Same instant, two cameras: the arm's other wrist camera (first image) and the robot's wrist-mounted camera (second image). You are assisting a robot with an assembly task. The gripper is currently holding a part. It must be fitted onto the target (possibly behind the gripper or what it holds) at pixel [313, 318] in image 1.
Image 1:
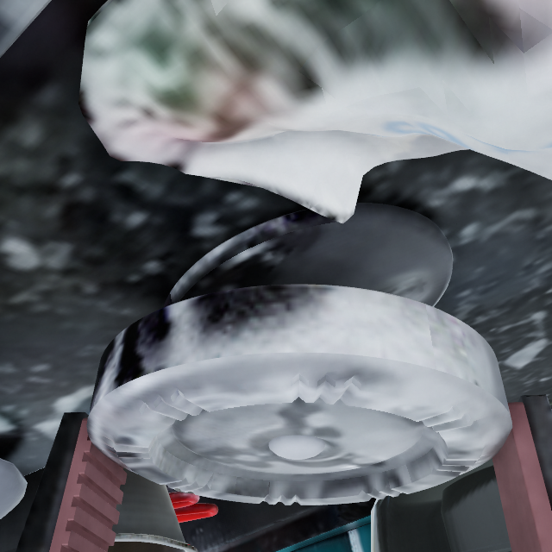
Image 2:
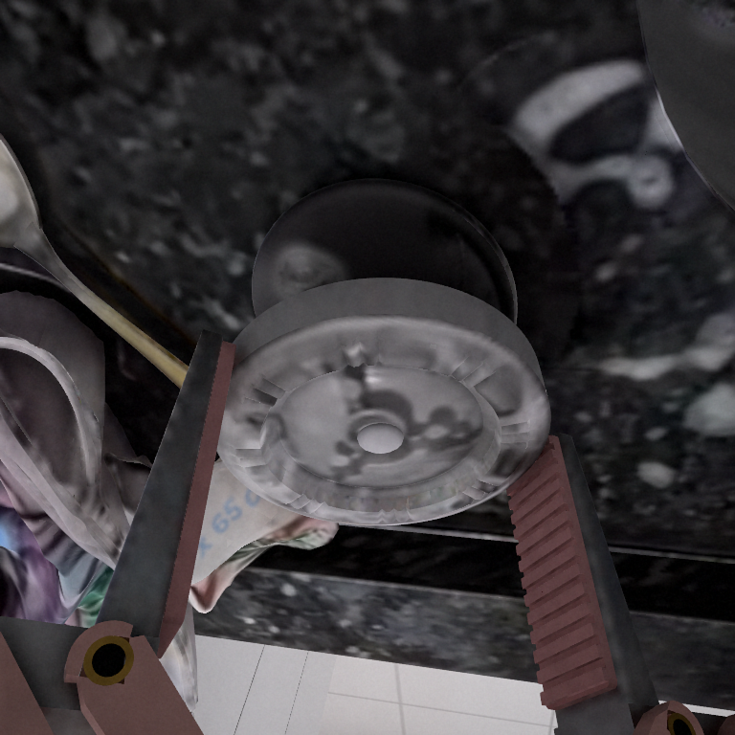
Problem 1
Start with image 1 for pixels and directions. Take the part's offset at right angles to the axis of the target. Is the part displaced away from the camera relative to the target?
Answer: No
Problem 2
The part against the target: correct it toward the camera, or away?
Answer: away
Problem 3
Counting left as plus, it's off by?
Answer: 8 mm
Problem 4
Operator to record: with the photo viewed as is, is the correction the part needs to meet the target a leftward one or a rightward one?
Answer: Rightward
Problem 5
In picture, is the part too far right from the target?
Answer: No
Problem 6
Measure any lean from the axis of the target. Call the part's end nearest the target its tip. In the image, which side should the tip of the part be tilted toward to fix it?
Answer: Left
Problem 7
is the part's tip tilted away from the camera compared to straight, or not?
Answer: yes
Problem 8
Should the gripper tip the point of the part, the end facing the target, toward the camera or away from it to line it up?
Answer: Toward the camera
